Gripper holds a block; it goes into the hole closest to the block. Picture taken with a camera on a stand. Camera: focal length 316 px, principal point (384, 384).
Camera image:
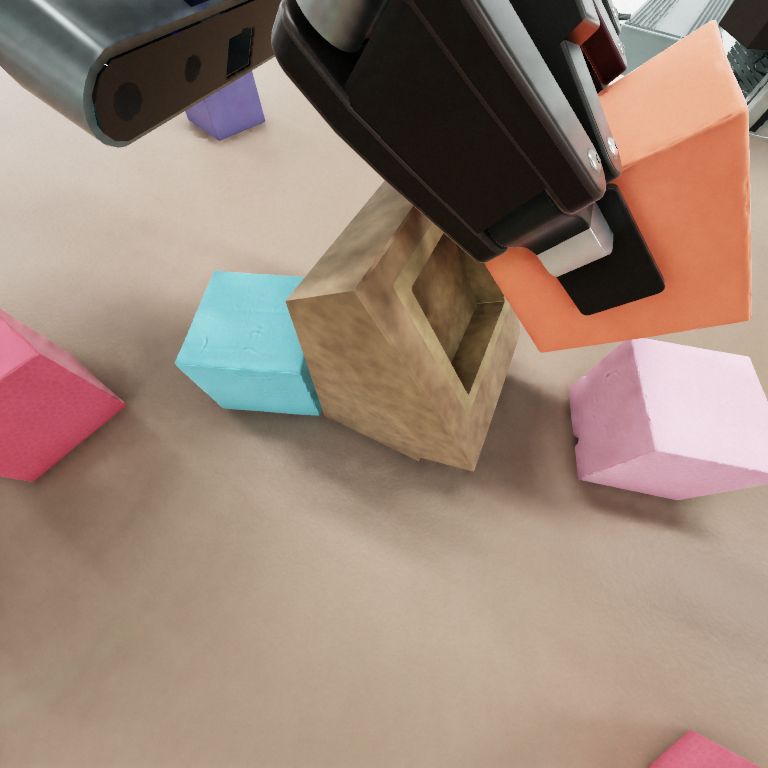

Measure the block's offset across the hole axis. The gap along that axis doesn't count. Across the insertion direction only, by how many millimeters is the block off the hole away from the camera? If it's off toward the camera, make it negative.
+11.8 mm
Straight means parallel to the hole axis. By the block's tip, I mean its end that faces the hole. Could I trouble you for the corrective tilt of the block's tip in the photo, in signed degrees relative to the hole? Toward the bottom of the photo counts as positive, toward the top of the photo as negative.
-12°
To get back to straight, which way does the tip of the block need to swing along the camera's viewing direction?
Toward the camera
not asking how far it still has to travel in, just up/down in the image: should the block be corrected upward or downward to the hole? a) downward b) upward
a
